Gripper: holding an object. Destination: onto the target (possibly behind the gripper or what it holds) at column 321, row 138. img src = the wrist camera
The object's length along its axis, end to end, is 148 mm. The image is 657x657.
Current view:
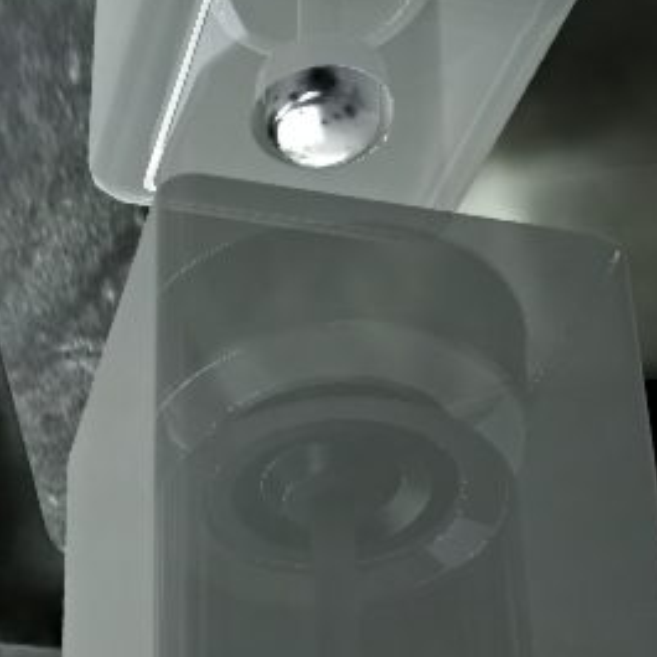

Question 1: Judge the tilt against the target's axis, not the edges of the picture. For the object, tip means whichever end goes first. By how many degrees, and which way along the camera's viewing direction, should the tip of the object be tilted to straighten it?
3.8° toward the camera
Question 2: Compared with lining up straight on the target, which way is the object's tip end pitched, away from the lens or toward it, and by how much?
Away from the lens, 3.8°
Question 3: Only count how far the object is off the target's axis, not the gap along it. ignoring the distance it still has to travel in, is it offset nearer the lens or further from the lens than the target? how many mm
nearer the lens, 4 mm
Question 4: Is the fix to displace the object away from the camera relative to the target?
Yes
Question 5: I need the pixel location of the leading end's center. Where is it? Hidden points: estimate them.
(325, 361)
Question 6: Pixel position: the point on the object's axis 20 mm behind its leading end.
(332, 515)
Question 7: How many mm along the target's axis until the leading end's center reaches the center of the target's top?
34 mm
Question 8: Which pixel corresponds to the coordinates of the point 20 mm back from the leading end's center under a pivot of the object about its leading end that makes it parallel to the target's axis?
(326, 522)
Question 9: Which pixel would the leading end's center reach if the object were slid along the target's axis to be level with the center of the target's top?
(323, 110)
